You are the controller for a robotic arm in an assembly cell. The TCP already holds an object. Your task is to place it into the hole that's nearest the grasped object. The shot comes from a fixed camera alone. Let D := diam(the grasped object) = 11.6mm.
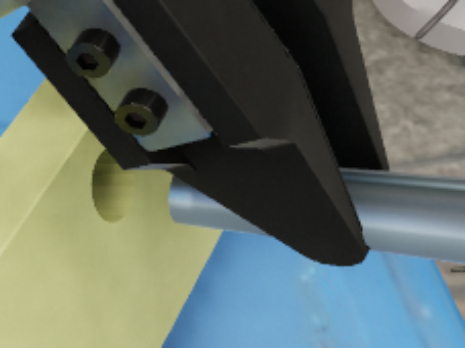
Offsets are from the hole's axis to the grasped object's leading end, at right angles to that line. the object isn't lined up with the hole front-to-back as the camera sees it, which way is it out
back, away from the camera
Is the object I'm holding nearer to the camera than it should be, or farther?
It's farther than it should be.
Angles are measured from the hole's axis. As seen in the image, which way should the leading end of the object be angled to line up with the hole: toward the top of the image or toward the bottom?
bottom
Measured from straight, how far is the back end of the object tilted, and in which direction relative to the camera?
6°, away from the camera
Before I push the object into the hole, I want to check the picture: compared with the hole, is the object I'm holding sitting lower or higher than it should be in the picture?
lower
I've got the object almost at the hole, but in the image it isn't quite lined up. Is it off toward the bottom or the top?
bottom
